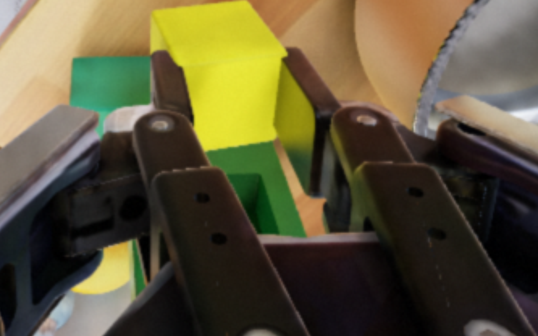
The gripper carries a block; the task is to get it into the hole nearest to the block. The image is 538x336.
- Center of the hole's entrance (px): (225, 208)
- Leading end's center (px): (210, 115)
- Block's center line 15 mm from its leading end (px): (212, 73)
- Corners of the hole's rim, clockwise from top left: (173, 175), (260, 173), (283, 245), (184, 247)
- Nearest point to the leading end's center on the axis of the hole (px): (237, 105)
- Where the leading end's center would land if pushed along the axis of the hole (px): (200, 219)
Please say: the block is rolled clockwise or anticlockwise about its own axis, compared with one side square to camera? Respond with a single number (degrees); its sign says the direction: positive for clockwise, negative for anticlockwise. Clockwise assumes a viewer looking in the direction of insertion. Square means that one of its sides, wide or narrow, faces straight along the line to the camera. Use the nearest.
-21
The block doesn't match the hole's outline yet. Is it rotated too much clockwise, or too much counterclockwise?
It's rotated too much counterclockwise.
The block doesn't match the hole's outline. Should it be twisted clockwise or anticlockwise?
clockwise
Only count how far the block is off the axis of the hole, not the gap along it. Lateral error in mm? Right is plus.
-7.7 mm
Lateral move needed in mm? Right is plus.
7.7 mm
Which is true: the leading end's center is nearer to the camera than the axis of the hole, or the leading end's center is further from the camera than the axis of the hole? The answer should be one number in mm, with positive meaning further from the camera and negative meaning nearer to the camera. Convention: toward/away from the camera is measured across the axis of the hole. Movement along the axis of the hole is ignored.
-6.4
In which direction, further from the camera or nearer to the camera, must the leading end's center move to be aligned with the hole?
Further
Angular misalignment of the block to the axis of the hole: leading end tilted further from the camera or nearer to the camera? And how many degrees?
0°
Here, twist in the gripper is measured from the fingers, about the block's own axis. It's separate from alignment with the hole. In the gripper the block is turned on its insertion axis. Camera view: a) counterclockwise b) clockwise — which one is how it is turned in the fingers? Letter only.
a
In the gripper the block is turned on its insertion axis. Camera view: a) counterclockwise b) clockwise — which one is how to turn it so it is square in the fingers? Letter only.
b
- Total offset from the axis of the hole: 10.0 mm
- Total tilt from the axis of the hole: 1°
